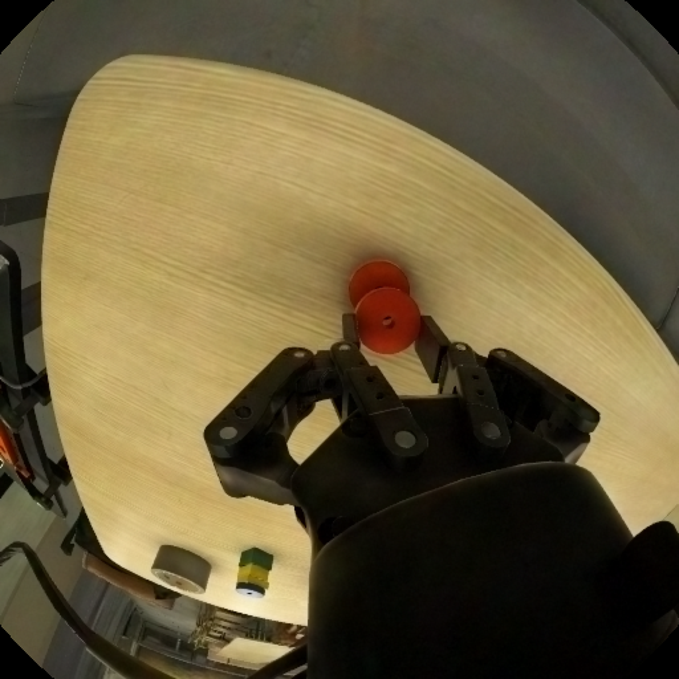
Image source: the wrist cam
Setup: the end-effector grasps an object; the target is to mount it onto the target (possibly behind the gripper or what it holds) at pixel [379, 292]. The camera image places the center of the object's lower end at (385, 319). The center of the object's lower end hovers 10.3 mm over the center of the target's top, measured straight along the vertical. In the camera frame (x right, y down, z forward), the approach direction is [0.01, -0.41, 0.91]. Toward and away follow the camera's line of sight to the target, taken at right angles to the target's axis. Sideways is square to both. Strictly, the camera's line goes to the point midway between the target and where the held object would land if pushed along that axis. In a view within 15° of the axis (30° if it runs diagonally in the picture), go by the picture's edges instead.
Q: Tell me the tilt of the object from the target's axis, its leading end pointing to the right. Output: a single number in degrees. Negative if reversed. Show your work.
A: Leading end at (385, 319)
10 mm back along its center line: (389, 322)
If it were straight, that would be at (388, 325)
The difference has a component of 1.8 px to the right
At about 1.86 px/mm, that's 1.8 / 1.86 = 1.0 mm
Its back end leans asin(1.0 / 10) = 6° that way, so its leading end points to the left
Answer: -6

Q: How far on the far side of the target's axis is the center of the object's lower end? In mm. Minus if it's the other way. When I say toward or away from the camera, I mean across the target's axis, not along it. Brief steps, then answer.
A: Leading end at (385, 319), target at (379, 292)
Gap along the axis ≈ 10.3 mm
Pushed straight on, it lands at (383, 312)
Its miss has a component of 20.8 px further from the camera
Scale that way ≈ 1.61 px/mm
Offset = 20.8 / 1.61 = 12.9 mm
Answer: 12.9

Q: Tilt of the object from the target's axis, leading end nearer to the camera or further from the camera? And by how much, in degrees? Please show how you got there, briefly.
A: Leading end at (385, 319)
10 mm back along its center line: (389, 322)
If it were straight, that would be at (388, 325)
The difference has a component of 2.5 px nearer to the camera
At about 1.72 px/mm, that's 2.5 / 1.72 = 1.5 mm
Its back end leans asin(1.5 / 10) = 9° that way, so its leading end points further from the camera
Answer: further, 9°
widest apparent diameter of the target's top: 62 px
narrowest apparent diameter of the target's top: 59 px
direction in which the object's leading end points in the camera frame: [-0.02, -0.25, 0.97]
